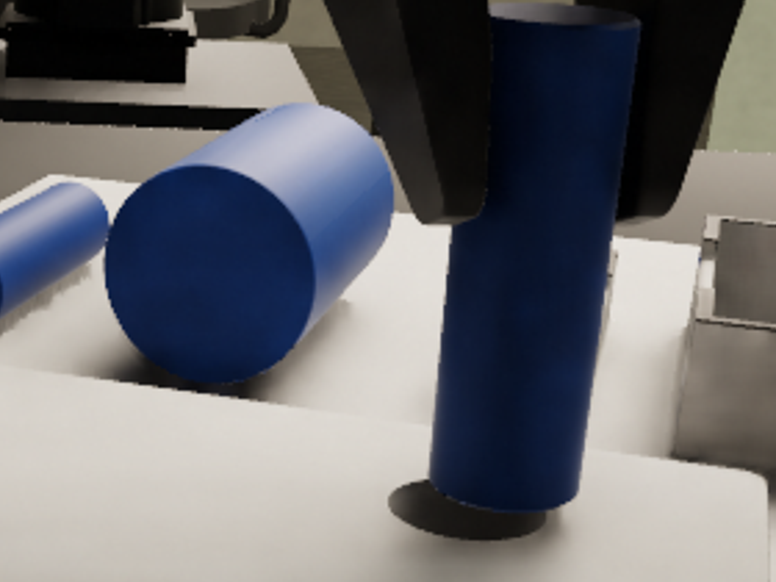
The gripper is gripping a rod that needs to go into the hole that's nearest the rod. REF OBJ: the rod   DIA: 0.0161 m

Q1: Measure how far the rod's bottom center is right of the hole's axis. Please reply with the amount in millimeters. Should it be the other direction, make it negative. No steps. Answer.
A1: 3.5
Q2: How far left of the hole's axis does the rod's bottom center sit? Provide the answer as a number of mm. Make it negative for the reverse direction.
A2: -3.5
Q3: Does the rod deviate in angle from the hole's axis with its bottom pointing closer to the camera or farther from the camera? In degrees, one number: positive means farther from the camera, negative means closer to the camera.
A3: 0
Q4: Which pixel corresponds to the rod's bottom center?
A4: (502, 485)
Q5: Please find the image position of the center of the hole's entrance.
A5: (466, 507)
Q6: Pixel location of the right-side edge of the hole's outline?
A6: (545, 516)
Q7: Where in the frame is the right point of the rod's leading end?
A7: (578, 493)
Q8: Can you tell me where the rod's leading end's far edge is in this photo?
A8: (505, 458)
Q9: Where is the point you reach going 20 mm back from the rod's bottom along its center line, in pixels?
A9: (522, 305)
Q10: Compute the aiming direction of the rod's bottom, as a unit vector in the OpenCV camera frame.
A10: [-0.03, 0.92, 0.40]
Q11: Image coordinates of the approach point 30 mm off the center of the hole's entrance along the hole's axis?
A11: (498, 234)
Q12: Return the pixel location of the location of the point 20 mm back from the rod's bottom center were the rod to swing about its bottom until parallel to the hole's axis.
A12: (525, 305)
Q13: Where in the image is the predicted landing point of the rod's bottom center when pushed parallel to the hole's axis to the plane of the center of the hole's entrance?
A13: (499, 508)
